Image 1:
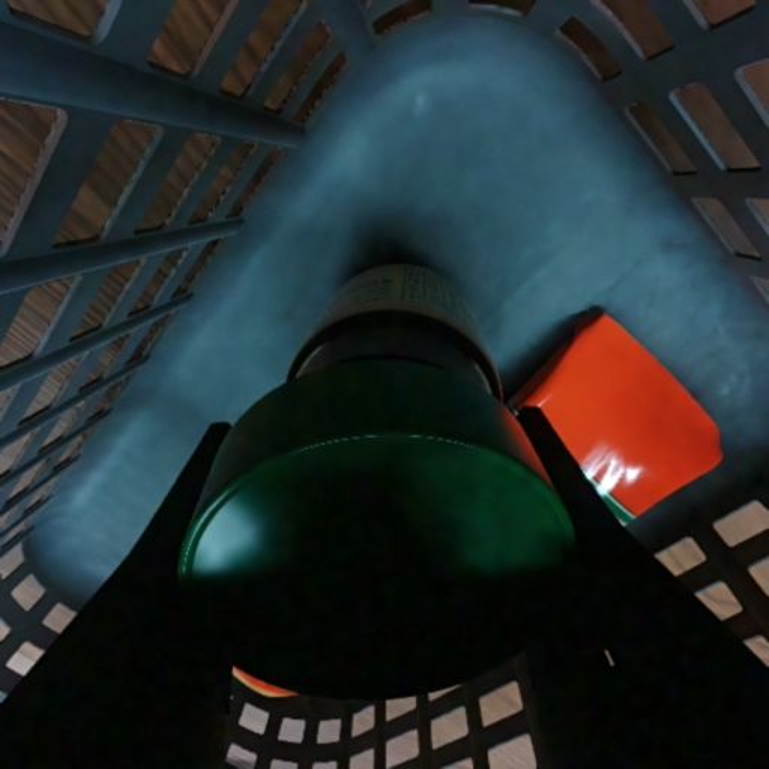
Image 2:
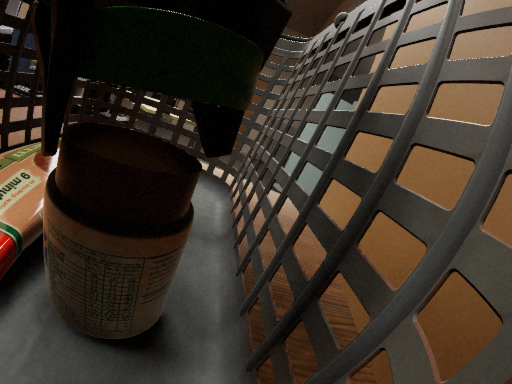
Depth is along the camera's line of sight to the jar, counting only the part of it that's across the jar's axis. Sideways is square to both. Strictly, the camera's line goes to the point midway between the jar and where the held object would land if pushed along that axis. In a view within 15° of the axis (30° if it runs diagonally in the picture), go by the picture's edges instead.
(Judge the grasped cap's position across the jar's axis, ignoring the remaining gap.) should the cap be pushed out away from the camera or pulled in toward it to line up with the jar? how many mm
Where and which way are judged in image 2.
pushed out away from the camera, 6 mm
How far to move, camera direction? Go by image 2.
6 mm away from the camera.
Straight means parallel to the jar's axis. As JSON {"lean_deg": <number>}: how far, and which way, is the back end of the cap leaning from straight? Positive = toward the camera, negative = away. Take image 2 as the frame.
{"lean_deg": 3}
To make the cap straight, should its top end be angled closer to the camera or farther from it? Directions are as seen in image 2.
It should be angled farther from the camera.
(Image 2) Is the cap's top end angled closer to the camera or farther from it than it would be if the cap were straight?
It's angled closer to the camera.
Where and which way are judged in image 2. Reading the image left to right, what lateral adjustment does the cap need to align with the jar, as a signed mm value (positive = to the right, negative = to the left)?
-3 mm
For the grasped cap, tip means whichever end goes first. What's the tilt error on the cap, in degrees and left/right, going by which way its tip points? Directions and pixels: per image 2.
7° right
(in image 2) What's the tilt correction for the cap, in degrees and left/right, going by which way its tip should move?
7° left
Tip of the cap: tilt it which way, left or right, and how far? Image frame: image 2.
7° to the left
